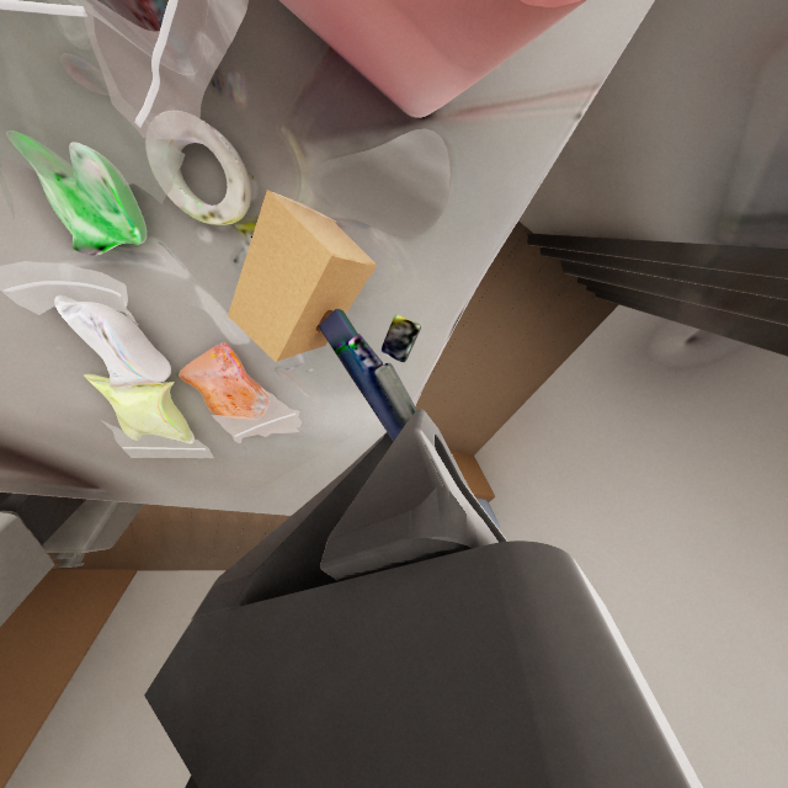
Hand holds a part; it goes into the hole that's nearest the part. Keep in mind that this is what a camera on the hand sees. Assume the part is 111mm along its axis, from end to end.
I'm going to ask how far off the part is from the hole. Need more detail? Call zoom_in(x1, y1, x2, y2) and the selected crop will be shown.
zoom_in(260, 260, 420, 420)
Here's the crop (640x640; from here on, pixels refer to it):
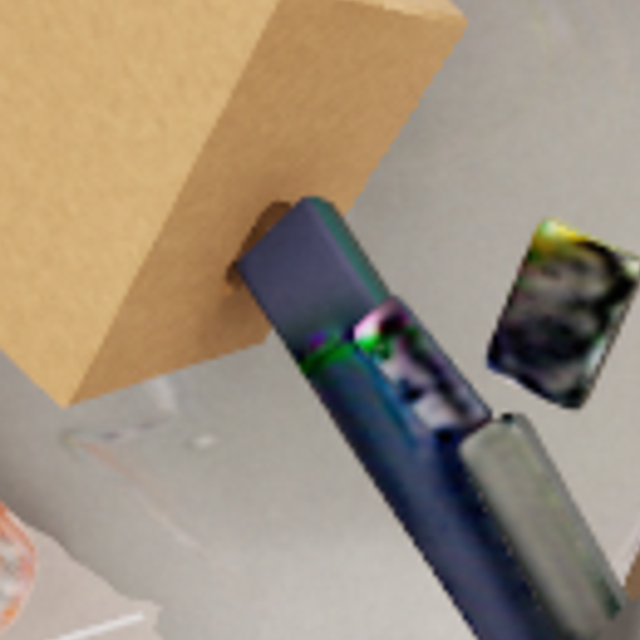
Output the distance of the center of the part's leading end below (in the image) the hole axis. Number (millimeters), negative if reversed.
-3.9
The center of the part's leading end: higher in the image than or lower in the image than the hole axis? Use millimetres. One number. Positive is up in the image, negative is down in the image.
+3.9
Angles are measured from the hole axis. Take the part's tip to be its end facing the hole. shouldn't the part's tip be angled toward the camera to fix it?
yes
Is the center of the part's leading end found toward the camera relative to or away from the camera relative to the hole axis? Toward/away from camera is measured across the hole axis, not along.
Toward
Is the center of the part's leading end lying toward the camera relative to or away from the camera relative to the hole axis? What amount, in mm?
Toward, 5.1 mm
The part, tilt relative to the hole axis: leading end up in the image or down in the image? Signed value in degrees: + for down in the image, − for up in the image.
-13
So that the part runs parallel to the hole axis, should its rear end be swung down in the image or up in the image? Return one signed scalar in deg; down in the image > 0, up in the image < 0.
-13
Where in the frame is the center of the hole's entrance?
(254, 249)
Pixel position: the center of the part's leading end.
(279, 228)
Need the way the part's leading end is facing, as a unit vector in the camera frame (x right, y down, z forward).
[-0.53, -0.85, 0.03]
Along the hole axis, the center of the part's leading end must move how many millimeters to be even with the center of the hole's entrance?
2.5 mm
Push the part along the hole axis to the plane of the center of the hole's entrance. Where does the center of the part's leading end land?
(264, 213)
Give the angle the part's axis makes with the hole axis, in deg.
14°
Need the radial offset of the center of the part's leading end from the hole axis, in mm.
6.4 mm
